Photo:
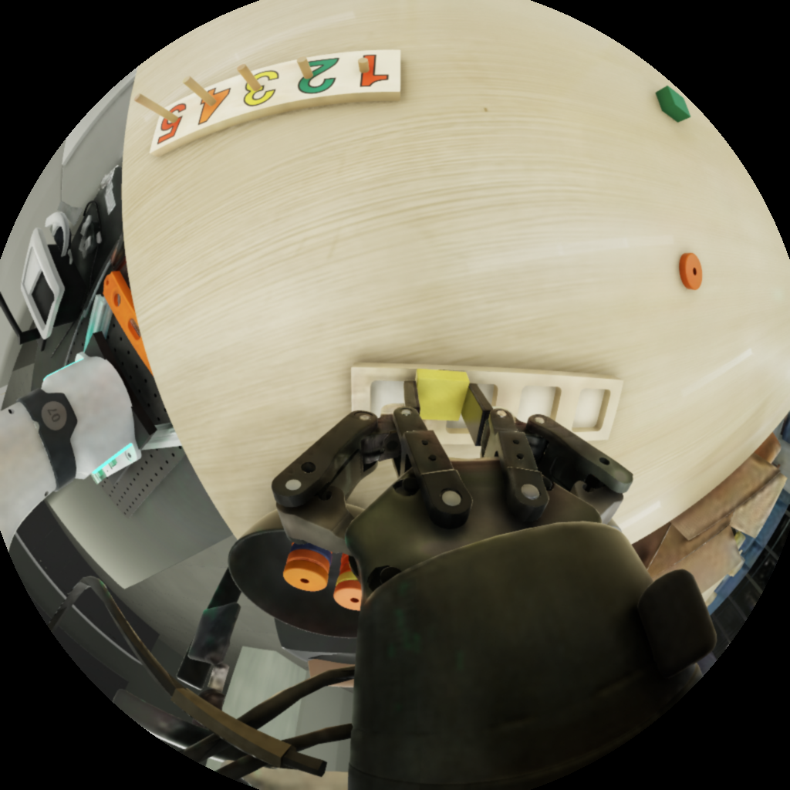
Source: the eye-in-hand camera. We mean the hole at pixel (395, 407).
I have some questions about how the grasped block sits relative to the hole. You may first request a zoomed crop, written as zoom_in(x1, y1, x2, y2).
zoom_in(310, 240, 560, 490)
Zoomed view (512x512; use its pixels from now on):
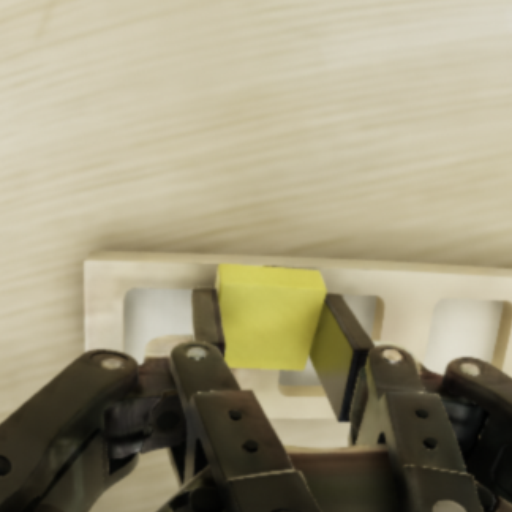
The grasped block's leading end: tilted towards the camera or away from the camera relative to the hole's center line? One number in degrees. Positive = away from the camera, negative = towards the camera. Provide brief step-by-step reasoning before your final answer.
If it were straight, the grasped block would be seen about 20° from end-on
It's seen about 38° from end-on
Its rear end leans 38 - 20 = 18° away from the camera, so its leading end points towards the camera
Final answer: -18
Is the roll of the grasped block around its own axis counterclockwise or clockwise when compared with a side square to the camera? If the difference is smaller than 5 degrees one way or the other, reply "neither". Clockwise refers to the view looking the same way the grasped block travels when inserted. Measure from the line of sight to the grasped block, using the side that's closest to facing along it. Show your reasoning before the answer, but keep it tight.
Across its leading end, its midline runs from (211, 305) to (309, 311)
Square to the camera, that would run from (212, 318) to (310, 298)
So it's rolled about 19° clockwise
Final answer: clockwise
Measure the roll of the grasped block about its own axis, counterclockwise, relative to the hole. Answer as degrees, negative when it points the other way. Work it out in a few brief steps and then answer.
Across its leading end, its midline runs from (211, 305) to (309, 311)
Matched to the hole, that would run from (211, 307) to (309, 309)
So it's rolled about 2° clockwise
Final answer: -2
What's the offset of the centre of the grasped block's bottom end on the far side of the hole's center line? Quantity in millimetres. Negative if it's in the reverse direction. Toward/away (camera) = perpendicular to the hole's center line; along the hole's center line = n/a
-8.3
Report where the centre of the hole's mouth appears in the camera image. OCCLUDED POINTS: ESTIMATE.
(175, 343)
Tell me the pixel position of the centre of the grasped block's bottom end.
(261, 308)
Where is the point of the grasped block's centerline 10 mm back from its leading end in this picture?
(265, 329)
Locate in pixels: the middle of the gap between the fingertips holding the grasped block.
(263, 319)
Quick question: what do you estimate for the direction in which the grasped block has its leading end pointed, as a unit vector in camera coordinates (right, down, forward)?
[-0.01, -0.61, 0.79]
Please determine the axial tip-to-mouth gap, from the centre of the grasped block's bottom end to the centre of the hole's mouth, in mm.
7.0
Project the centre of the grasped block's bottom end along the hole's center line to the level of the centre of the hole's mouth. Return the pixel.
(258, 301)
